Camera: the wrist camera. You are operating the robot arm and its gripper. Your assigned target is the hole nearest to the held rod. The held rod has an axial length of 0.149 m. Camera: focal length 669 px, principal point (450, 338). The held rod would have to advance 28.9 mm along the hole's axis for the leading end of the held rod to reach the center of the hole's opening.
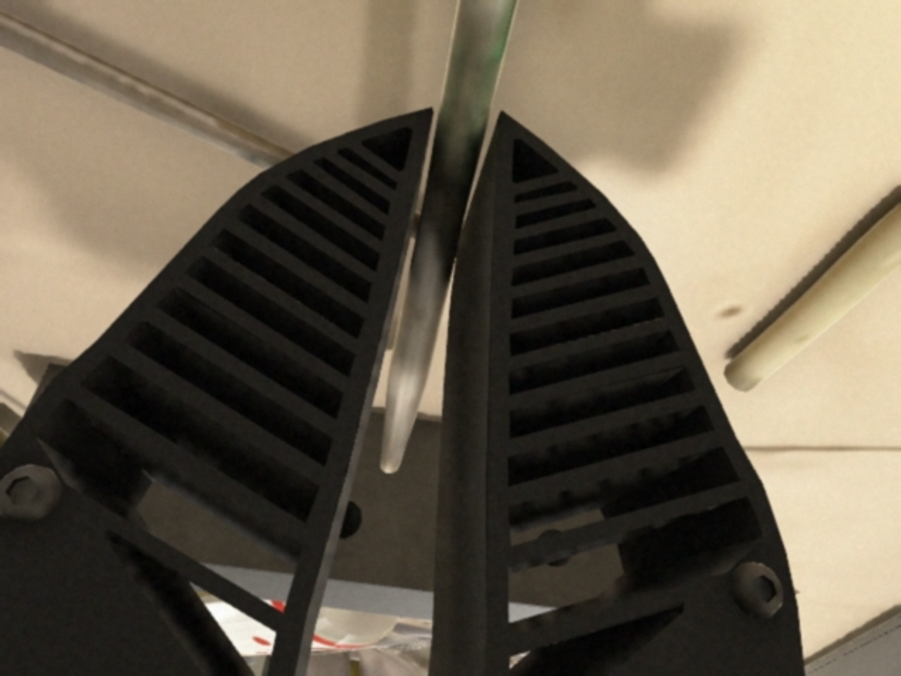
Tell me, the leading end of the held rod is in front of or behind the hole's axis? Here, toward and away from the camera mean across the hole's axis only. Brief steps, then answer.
Leading end at (389, 463), hole at (342, 519)
Gap along the axis ≈ 28.9 mm
Pushed straight in, it lands at (379, 509)
Its miss has a component of 14.0 px away from the viewer
Scale that way ≈ 4.16 px/mm
Offset = 14.0 / 4.16 = 3.4 mm
=> behind
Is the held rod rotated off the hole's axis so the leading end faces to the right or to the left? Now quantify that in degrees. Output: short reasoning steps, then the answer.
Leading end at (389, 463)
50 mm back along its center line: (418, 328)
If it were straight, that would be at (419, 329)
The difference has a component of 1.2 px to the left
At about 7.05 px/mm, that's 1.2 / 7.05 = 0.2 mm
Its back end leans asin(0.2 / 50) = 0° that way
=> 0°
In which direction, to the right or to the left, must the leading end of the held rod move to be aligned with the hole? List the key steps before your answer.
Leading end at (389, 463), hole at (342, 519)
Gap along the axis ≈ 28.9 mm
Pushed straight in, it lands at (379, 509)
Its miss has a component of 34.8 px to the right
Scale that way ≈ 4.23 px/mm
Offset = 34.8 / 4.23 = 8.2 mm
=> left
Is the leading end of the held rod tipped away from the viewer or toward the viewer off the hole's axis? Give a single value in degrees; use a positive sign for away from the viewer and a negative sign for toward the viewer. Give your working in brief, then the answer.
Leading end at (389, 463)
50 mm back along its center line: (418, 328)
If it were straight, that would be at (419, 329)
The difference has a component of 0.9 px away from the viewer
At about 5.84 px/mm, that's 0.9 / 5.84 = 0.2 mm
Its back end leans asin(0.2 / 50) = 0° that way
=> 0
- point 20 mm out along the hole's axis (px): (345, 489)
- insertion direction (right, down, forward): [-0.16, 0.54, 0.83]
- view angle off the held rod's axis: 23°
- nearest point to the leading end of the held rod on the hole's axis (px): (346, 473)
